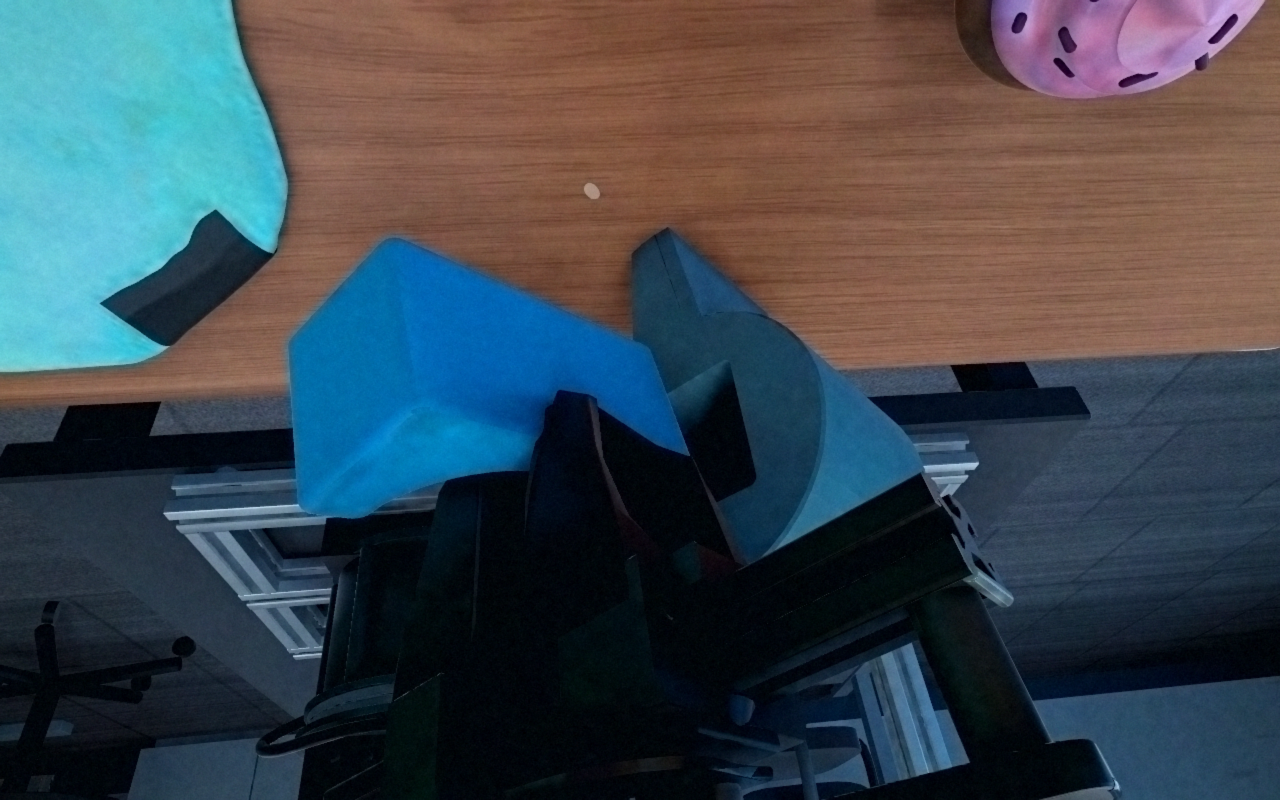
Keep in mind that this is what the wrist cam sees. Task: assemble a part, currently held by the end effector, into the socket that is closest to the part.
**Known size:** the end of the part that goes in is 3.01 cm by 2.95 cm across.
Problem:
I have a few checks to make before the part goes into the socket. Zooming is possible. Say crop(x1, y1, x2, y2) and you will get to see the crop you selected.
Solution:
crop(220, 30, 840, 650)
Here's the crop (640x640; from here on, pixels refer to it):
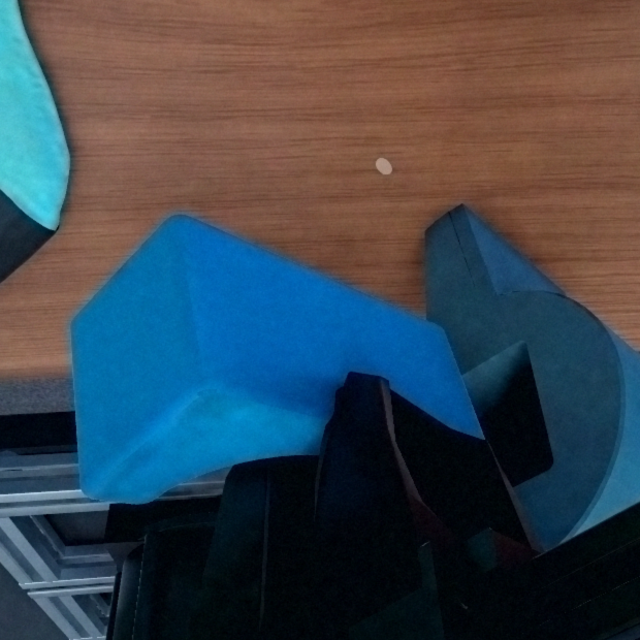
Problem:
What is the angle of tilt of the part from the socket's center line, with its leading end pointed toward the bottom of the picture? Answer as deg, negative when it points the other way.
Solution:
-6.8
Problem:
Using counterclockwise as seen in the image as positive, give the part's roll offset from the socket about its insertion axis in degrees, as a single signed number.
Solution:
4.6
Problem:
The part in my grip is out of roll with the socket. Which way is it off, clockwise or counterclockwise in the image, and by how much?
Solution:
Counterclockwise, by 4.6°.
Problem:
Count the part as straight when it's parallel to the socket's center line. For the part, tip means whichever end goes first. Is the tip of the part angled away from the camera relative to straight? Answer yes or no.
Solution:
yes
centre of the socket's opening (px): [478, 431]
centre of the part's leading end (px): [413, 430]
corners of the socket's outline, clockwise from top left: [416, 402], [524, 337], [555, 466], [430, 527]
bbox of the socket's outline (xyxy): [416, 337, 555, 527]
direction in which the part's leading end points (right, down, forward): [0.61, 0.24, 0.76]
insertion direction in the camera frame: [0.65, 0.39, 0.65]
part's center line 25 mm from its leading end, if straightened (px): [313, 377]
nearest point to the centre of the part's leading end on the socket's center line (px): [427, 402]
